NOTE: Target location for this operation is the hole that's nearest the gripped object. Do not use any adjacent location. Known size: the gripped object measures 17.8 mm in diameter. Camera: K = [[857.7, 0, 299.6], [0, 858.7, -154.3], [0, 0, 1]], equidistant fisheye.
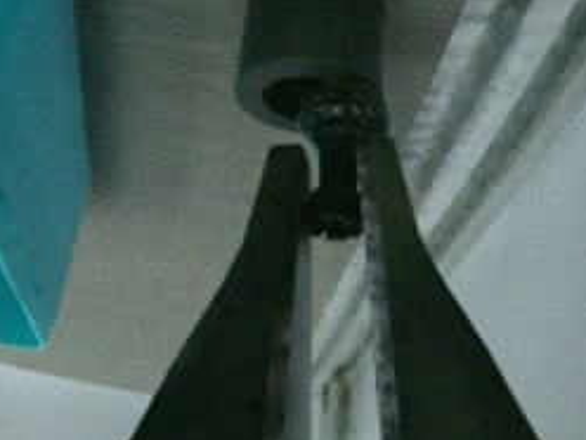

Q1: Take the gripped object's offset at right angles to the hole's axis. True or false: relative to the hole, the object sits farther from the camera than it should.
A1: False
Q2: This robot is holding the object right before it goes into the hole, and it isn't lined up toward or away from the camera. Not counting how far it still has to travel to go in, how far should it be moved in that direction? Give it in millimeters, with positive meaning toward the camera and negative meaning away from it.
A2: -6 mm
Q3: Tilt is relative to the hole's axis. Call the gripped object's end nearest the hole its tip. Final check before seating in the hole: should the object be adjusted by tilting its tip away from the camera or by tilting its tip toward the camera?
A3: It should be adjusted by tilting its tip 6° toward the camera.
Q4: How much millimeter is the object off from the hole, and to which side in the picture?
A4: 7 mm to the right
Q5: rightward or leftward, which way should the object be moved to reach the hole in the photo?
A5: leftward
